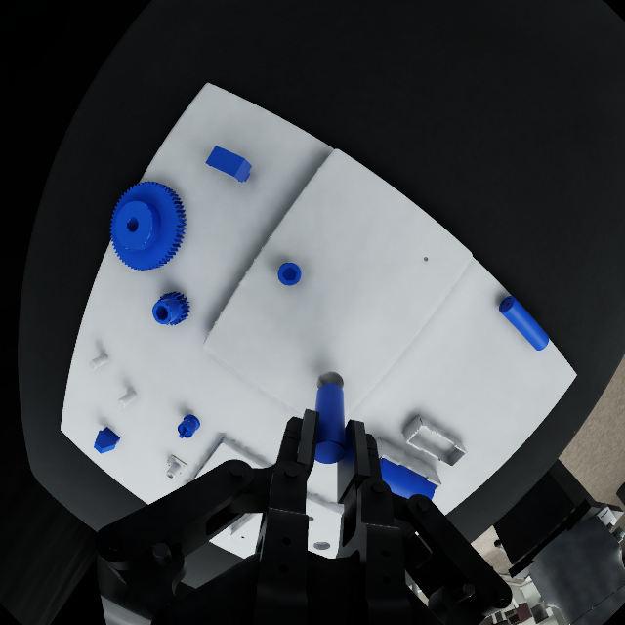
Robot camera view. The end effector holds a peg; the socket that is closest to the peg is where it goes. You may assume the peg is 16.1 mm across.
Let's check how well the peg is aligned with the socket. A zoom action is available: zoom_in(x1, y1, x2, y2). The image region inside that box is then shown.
zoom_in(280, 360, 410, 490)
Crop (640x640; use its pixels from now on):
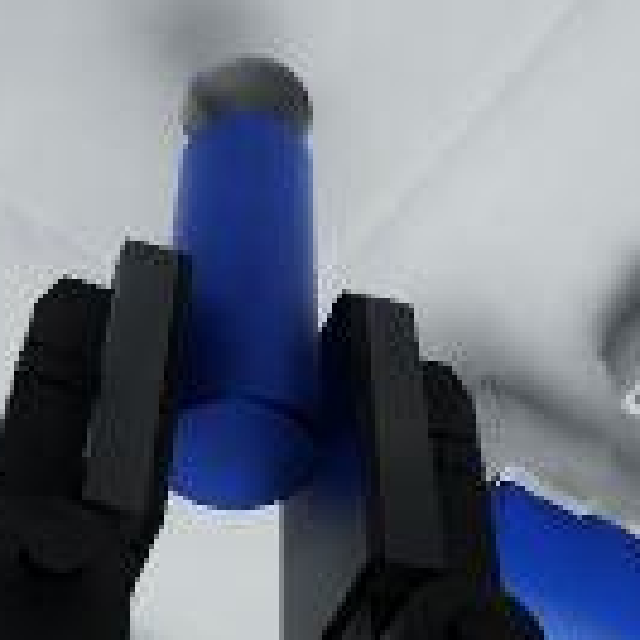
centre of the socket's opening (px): (245, 115)
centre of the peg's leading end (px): (246, 166)
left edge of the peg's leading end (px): (178, 164)
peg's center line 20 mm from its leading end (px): (242, 268)
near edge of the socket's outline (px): (246, 55)
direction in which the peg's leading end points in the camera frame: [0.07, -0.32, 0.95]
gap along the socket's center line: 13.5 mm
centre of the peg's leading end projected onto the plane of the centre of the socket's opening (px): (246, 116)
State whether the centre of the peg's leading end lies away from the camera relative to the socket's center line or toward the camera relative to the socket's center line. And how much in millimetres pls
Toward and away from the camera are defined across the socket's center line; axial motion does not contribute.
0.3 mm away
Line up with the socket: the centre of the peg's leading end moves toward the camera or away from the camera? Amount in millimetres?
0.3 mm toward
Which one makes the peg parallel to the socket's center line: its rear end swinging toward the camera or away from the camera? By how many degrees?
6° toward
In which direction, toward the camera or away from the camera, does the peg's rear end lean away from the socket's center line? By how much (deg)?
6° away
